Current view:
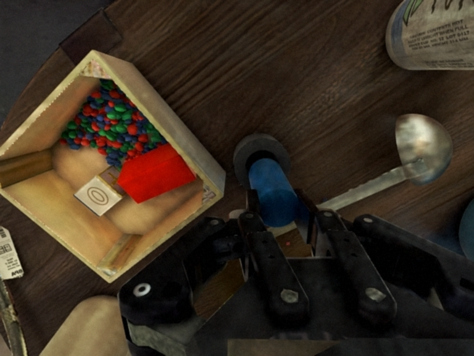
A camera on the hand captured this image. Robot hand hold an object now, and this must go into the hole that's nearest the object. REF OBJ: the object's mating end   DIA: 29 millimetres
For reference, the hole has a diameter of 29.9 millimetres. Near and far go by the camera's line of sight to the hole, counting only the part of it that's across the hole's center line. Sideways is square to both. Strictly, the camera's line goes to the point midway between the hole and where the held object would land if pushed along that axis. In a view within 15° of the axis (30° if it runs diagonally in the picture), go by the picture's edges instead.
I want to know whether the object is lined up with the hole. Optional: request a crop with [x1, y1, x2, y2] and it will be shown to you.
[210, 130, 320, 240]
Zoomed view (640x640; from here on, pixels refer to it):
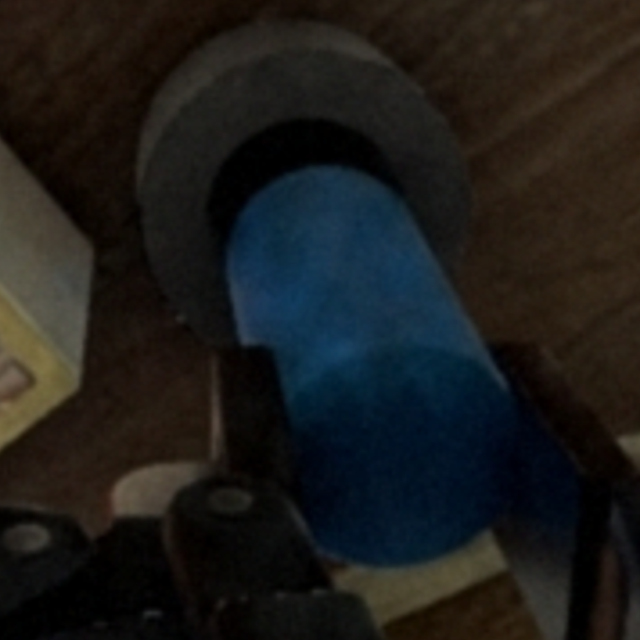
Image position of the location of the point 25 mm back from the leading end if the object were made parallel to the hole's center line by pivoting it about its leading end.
(345, 312)
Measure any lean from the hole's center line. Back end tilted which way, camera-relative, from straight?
Away from the camera.
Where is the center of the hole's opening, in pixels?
(304, 217)
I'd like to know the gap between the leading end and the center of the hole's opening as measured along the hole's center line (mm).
2
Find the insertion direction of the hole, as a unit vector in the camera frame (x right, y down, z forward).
[-0.01, -0.32, 0.95]
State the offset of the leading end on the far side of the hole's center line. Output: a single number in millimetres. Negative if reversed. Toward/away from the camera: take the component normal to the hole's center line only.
6
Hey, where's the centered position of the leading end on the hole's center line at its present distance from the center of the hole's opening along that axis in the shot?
(306, 220)
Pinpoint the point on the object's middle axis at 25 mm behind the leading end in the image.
(347, 327)
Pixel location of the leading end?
(321, 255)
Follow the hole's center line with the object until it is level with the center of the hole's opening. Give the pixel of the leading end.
(320, 252)
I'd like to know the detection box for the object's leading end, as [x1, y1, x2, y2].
[226, 164, 416, 342]
